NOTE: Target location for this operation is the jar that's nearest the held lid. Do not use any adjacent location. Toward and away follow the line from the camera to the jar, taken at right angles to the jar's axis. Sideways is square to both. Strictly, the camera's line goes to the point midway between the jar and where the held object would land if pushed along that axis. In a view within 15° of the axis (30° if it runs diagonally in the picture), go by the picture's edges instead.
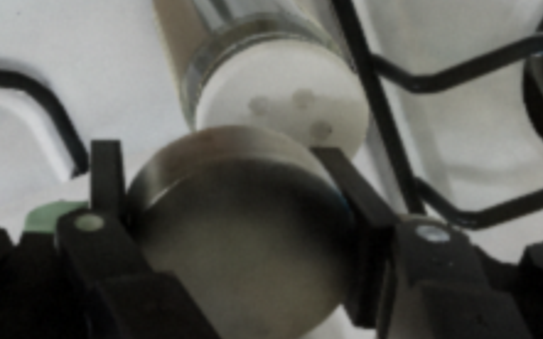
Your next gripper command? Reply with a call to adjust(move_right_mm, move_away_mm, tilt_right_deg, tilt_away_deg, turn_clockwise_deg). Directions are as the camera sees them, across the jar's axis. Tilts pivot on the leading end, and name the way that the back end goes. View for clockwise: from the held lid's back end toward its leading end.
adjust(19.2, 0.3, -1, 1, 0)
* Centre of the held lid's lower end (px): (227, 220)
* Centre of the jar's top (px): (284, 127)
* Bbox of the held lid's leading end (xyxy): [120, 123, 335, 308]
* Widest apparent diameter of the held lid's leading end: 217 px
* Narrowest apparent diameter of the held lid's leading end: 183 px
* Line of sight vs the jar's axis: 31°
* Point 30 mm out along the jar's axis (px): (326, 200)
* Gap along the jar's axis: 25 mm
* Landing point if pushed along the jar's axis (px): (206, 157)
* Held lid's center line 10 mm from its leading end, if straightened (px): (237, 251)
